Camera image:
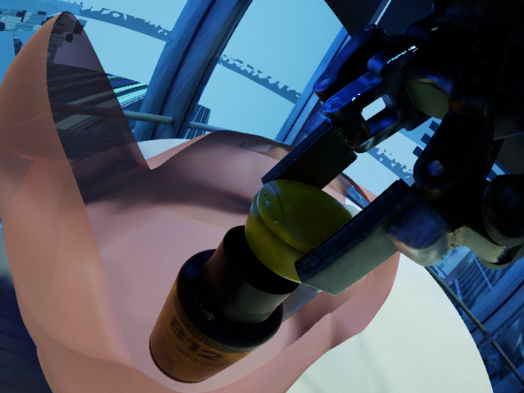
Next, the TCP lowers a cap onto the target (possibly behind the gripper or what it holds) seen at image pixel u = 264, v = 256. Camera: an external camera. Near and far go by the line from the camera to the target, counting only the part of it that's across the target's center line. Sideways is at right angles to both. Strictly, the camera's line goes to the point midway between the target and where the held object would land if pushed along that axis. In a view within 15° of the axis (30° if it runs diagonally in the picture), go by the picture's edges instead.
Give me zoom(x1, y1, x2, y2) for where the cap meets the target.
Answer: zoom(170, 150, 380, 360)
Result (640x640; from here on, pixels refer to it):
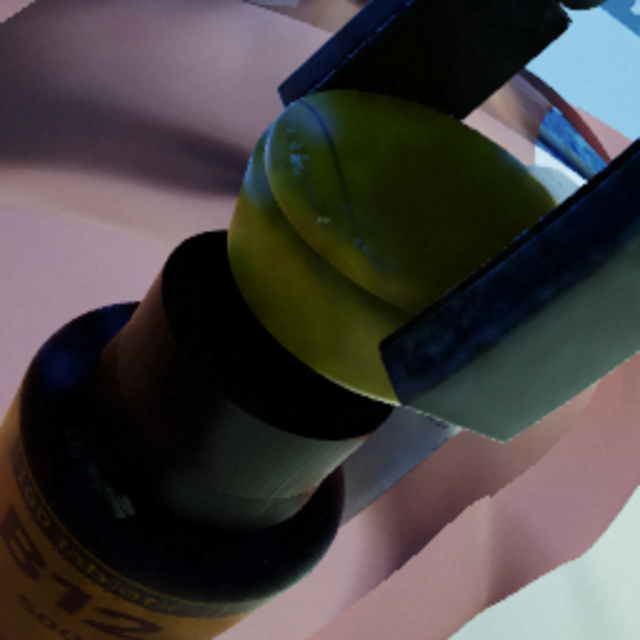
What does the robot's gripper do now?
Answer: Tilt the cap's top 8° right and 9° farther from the camera, pivoting on its lower end. Shift the cap 5 mm left and 10 mm closer to the camera. Then push it straight on.
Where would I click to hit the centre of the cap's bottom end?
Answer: (385, 274)
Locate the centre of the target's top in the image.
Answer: (287, 325)
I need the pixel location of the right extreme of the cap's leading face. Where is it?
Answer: (522, 360)
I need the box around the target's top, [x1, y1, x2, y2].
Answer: [161, 229, 398, 439]
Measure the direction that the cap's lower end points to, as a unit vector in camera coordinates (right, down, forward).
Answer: [-0.32, 0.80, 0.51]
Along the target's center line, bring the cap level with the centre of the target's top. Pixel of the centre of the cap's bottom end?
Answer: (350, 315)
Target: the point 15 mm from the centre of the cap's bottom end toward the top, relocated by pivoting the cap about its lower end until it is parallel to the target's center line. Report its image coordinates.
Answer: (458, 184)
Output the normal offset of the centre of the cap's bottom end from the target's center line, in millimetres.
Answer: 12 mm
